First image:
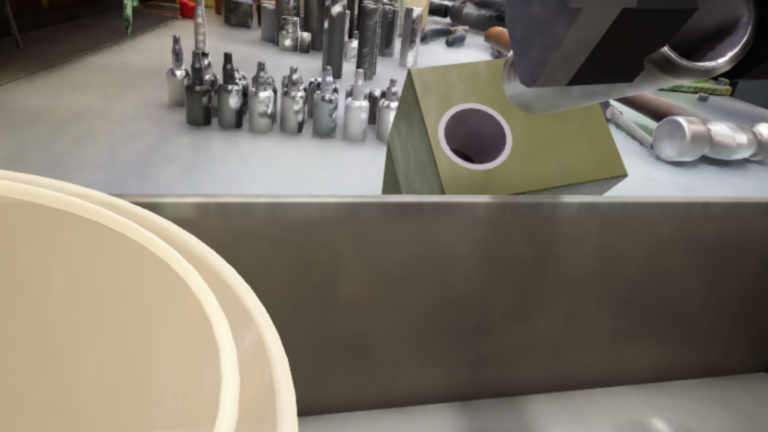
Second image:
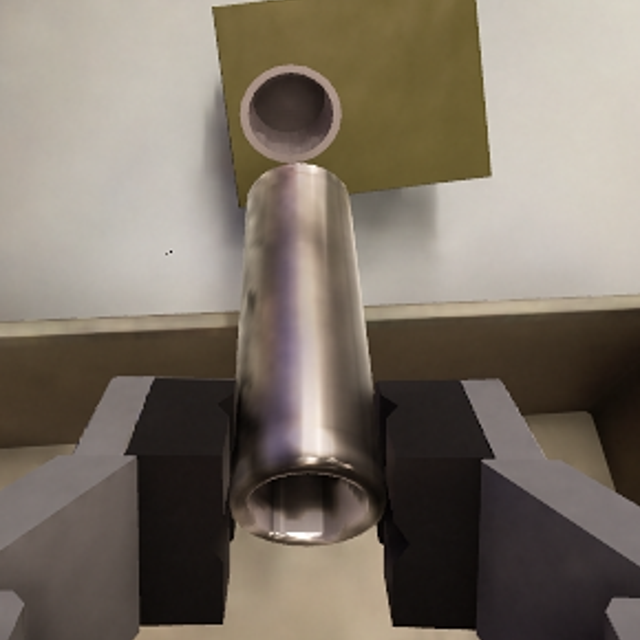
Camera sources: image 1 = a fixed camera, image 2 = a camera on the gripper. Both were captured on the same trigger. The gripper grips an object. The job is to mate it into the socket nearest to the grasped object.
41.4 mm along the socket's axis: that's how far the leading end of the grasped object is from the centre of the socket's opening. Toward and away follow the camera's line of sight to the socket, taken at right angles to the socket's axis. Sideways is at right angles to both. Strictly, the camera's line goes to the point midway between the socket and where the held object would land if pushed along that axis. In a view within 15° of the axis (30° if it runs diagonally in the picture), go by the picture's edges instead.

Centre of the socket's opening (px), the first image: (475, 135)
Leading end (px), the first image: (537, 77)
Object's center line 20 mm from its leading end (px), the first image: (584, 58)
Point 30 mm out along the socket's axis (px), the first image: (511, 77)
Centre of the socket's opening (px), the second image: (290, 114)
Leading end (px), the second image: (298, 200)
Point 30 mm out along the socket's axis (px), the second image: (294, 141)
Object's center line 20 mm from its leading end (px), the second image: (300, 293)
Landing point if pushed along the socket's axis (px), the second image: (292, 148)
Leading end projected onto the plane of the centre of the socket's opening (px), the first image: (480, 159)
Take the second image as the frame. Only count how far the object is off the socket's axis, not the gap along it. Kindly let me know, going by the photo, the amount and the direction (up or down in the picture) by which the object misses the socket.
Down, 7.9 mm
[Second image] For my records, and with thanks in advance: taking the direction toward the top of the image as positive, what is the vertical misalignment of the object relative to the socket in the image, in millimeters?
-7.9 mm
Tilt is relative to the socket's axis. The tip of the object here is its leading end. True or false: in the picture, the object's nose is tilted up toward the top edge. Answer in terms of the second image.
True
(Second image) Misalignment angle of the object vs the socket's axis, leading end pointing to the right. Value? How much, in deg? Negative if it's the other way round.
1
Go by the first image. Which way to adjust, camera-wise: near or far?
Far.
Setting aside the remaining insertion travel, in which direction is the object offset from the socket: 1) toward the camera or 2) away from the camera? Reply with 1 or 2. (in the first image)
1
